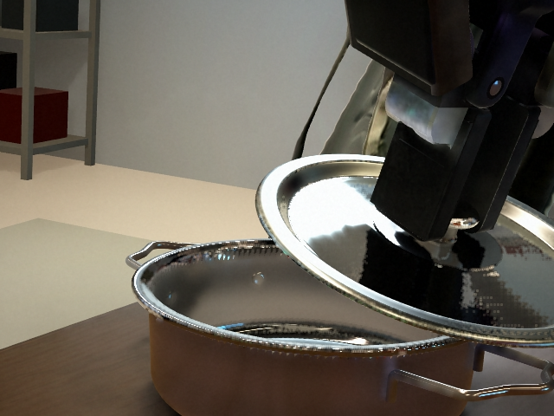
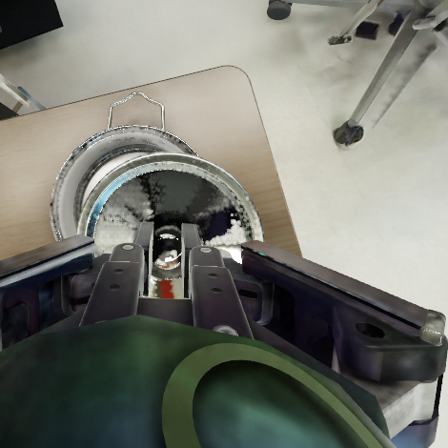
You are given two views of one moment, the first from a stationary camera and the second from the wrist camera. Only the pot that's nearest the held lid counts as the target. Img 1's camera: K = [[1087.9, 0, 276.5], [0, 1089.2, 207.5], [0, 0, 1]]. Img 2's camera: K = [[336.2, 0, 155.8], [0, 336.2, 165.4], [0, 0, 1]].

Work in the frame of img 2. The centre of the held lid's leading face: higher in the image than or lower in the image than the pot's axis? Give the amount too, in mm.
Lower, 21 mm

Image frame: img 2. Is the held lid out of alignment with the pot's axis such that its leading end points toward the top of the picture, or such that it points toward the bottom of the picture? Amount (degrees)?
Up, 16 degrees

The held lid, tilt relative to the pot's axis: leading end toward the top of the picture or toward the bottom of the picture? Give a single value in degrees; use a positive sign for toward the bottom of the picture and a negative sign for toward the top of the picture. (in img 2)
-16

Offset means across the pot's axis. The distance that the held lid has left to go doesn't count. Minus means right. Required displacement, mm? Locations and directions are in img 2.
22 mm

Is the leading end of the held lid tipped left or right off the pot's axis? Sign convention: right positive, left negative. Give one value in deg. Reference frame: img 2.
1
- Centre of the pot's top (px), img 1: x=316, y=285
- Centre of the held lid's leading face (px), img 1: x=433, y=246
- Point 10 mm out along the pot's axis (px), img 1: x=319, y=249
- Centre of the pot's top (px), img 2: x=131, y=205
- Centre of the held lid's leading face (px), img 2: x=168, y=244
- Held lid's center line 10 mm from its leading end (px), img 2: x=167, y=250
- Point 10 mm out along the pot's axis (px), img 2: x=128, y=204
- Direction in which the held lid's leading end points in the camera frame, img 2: [0.09, -0.10, 0.99]
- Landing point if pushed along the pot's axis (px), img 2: x=169, y=243
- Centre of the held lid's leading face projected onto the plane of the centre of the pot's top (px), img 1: x=428, y=291
